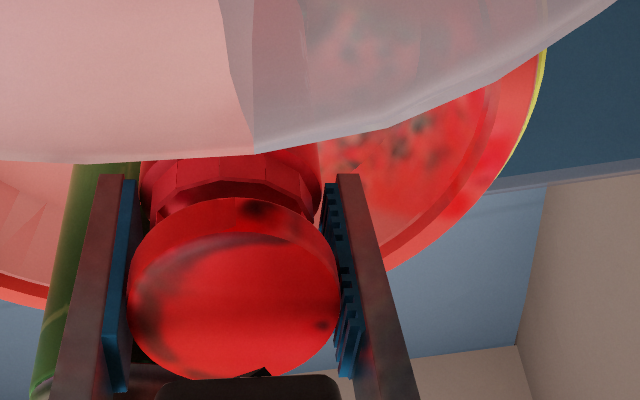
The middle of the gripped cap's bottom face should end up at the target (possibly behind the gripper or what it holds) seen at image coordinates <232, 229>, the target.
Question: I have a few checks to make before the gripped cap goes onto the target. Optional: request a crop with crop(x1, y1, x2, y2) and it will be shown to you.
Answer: crop(100, 120, 380, 400)
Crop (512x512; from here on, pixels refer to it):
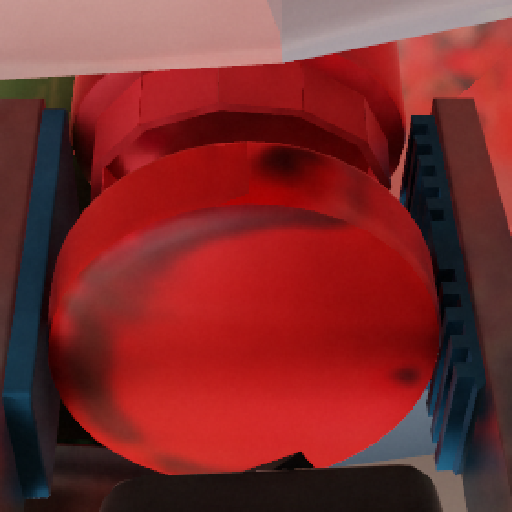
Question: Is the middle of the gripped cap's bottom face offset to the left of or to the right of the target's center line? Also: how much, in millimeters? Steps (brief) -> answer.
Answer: Leading end at (246, 290), target at (241, 200)
Gap along the axis ≈ 16.9 mm
Pushed straight on, it lands at (246, 184)
Its miss has a component of 4.4 px to the right
Scale that way ≈ 7.37 px/mm
Offset = 4.4 / 7.37 = 0.6 mm
Answer: right, 0.6 mm
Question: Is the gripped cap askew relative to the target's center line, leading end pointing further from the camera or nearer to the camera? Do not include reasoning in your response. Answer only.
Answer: further
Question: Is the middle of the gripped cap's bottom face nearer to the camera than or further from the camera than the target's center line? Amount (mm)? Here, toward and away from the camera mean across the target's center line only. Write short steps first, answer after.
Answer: Leading end at (246, 290), target at (241, 200)
Gap along the axis ≈ 16.9 mm
Pushed straight on, it lands at (246, 184)
Its miss has a component of 16.0 px nearer to the camera
Scale that way ≈ 4.35 px/mm
Offset = 16.0 / 4.35 = 3.7 mm
Answer: nearer, 3.7 mm
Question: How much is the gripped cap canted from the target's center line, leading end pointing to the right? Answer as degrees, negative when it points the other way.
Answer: -1
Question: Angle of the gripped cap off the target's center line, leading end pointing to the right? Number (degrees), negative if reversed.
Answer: -1
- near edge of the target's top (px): (241, 103)
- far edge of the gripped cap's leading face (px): (247, 418)
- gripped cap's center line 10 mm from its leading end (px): (247, 346)
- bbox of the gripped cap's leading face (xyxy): [54, 138, 431, 418]
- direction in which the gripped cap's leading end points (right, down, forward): [-0.12, -0.58, 0.81]
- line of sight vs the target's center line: 54°
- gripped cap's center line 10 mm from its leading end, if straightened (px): (247, 360)
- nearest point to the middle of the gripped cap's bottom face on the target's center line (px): (242, 305)
